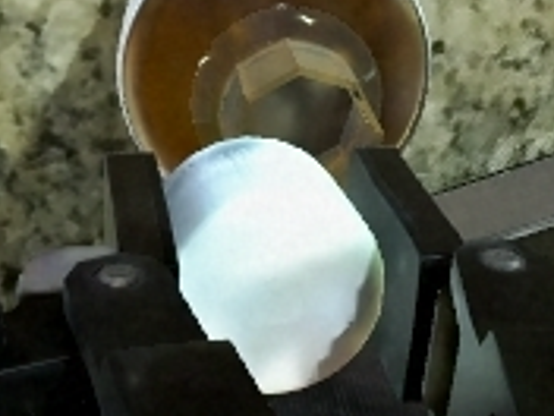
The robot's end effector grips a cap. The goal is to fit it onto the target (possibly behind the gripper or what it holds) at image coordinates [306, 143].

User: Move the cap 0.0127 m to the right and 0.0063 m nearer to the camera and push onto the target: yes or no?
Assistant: No. Swing the cap's tail end 4° to the left and 3° nearer to the camera, pivoting on its leading end. Then make that move, and slide it straight on.
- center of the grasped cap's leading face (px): (246, 233)
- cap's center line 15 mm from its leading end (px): (263, 276)
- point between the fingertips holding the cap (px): (246, 208)
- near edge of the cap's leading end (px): (218, 141)
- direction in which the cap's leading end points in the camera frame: [-0.02, -0.31, 0.95]
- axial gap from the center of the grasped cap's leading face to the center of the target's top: 0.0142 m
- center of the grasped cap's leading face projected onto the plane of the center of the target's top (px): (240, 201)
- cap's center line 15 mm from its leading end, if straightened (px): (254, 273)
